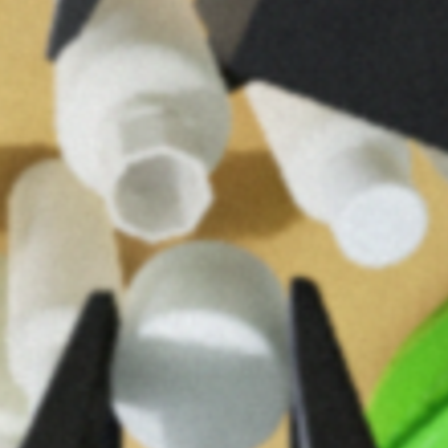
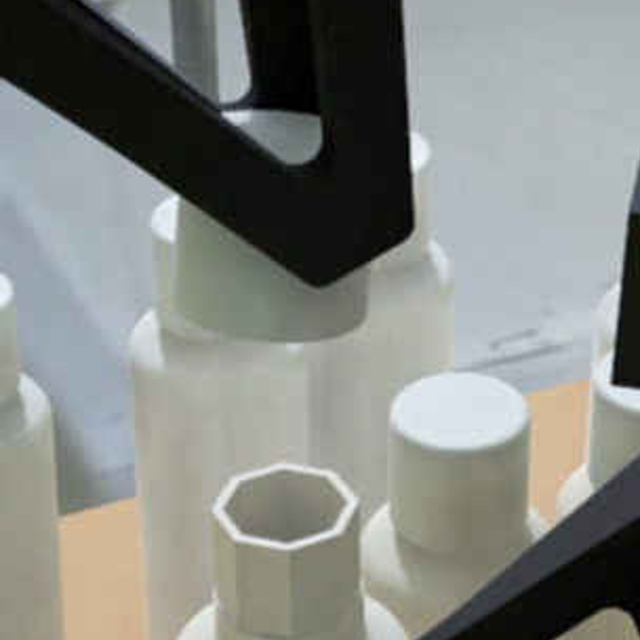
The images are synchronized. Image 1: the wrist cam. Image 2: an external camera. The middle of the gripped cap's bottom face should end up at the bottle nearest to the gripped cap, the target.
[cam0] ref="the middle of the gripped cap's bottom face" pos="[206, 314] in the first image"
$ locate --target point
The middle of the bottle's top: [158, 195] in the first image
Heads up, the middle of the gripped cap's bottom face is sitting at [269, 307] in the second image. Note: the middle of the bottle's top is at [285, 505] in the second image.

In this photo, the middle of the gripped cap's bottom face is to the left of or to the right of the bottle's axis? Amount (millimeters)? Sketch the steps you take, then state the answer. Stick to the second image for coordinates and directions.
Leading end at [269, 307], bottle at [285, 505]
Gap along the axis ≈ 34.7 mm
Pushed straight on, it lands at [276, 523]
Its miss has a component of 9.8 px to the left
Scale that way ≈ 7.38 px/mm
Offset = 9.8 / 7.38 = 1.3 mm
So: 1.3 mm left

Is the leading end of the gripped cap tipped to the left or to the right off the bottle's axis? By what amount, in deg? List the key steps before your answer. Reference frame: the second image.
Leading end at [269, 307]
20 mm back along its center line: [281, 158]
If it were straight, that would be at [264, 171]
The difference has a component of 17.3 px to the right
At about 8.09 px/mm, that's 17.3 / 8.09 = 2.1 mm
Its rear end leans asin(2.1 / 20) = 6° that way, so its leading end points to the left
So: 6 deg left

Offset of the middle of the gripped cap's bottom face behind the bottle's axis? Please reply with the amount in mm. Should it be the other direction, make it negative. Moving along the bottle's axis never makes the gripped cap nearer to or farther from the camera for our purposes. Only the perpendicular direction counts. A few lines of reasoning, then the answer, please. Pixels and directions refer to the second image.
The second image: leading end at [269, 307], bottle at [285, 505]
The first image: leading end at [206, 314], bottle at [158, 195]
Let g be the gap along the axis, d the offset away from the second image's camera, and s the offset to the right in the second image
s ≈ -1.3 mm
In the second image it looks 25.2 mm out along the axis: 0.8 g + 0.61 d = 25.2
In the first image it looks 3.3 mm across the axis (right is positive): -0.95 d + 0.33 s = 3.3
Solving: g = 34.5 mm, d = -3.9 mm
So: -3.9

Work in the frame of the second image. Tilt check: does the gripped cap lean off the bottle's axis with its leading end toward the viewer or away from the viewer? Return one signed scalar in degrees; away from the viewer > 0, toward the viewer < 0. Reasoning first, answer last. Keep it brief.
If it were straight, the gripped cap would be seen about 57° from end-on
It's seen about 69° from end-on
Its rear end leans 69 - 57 = 12° away from the viewer, so its leading end points toward the viewer
So: -12
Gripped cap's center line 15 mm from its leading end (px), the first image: [202, 364]
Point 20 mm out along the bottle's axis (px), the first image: [171, 254]
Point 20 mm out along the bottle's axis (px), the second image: [281, 384]
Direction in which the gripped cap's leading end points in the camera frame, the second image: [-0.11, 0.93, 0.34]
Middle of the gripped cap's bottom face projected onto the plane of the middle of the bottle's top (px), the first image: [179, 203]

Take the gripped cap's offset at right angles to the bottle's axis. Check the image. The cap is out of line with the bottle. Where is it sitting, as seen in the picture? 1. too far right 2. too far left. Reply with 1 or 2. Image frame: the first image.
1

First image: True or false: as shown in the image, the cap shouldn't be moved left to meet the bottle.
False

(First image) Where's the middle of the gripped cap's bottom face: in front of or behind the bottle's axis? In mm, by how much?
2.6 mm behind

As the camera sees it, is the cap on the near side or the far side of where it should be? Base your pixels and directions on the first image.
the far side
